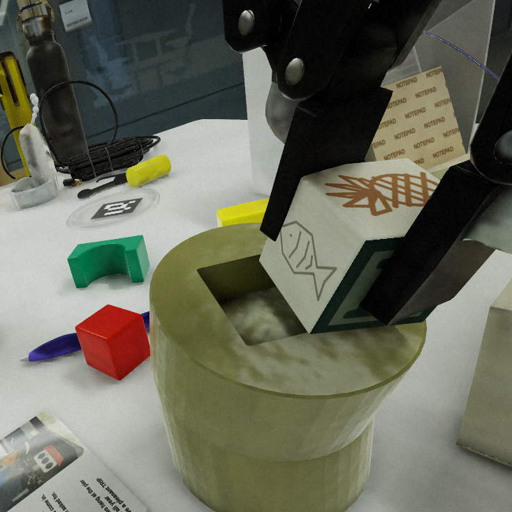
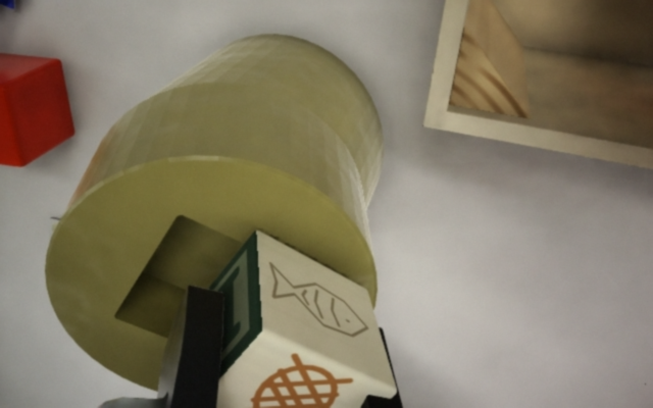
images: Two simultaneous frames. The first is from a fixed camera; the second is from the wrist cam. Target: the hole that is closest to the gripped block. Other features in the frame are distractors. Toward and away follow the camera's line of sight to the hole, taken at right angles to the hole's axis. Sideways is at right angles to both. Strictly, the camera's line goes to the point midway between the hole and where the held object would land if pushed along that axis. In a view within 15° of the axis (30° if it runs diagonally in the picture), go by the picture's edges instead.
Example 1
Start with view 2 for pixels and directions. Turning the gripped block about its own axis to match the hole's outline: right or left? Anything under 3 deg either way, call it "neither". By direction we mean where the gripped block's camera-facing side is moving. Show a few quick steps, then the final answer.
Across its leading end, its midline runs from (215, 277) to (327, 332)
Matched to the hole, that would run from (212, 281) to (330, 328)
So it's rolled about 5° right
Answer: left
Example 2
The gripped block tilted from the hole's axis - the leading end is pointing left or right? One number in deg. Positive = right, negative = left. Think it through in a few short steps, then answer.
Leading end at (274, 305)
20 mm back along its center line: (279, 372)
If it were straight, that would be at (271, 377)
The difference has a component of 7.2 px right
At about 5.12 px/mm, that's 7.2 / 5.12 = 1.4 mm
Its rear end leans asin(1.4 / 20) = 4° that way, so its leading end points left
Answer: -4
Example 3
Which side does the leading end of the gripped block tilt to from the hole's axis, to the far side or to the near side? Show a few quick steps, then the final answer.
Leading end at (274, 305)
20 mm back along its center line: (279, 372)
If it were straight, that would be at (271, 377)
The difference has a component of 4.8 px to the near side
At about 3.44 px/mm, that's 4.8 / 3.44 = 1.4 mm
Its rear end leans asin(1.4 / 20) = 4° that way, so its leading end points to the far side
Answer: far side
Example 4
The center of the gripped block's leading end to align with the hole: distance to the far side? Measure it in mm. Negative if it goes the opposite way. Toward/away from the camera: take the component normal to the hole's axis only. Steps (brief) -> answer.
View 2: leading end at (274, 305), hole at (215, 298)
View 1: leading end at (333, 289), hole at (273, 291)
Let g be the gap along the axis, d the offset away from view 2's camera, and s the offset to the right in view 2
s ≈ 13.4 mm
In view 2 it looks 0.1 mm out along the axis: 0.69 g + 0.72 d - 0.05 s = 0.1
In view 1 it looks 4.0 mm out along the axis: 0.74 g - 0.6 d - 0.3 s = 4.0
Solving: g = 6.6 mm, d = -5.2 mm
Answer: 5.2
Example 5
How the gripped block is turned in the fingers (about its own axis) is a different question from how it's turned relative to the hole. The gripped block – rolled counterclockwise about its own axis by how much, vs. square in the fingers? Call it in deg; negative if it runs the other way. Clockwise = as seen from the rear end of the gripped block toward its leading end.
-15
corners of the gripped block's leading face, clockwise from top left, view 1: (257, 260), (353, 250), (423, 323), (308, 336)
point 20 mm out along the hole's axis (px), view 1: (288, 239)
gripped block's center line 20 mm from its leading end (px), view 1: (366, 231)
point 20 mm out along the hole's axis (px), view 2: (204, 365)
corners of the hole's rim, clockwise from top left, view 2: (178, 213), (319, 278), (245, 368), (113, 317)
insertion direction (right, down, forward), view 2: [-0.04, -0.57, 0.82]
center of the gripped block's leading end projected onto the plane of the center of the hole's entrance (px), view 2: (274, 286)
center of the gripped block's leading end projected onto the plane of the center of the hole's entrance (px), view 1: (326, 305)
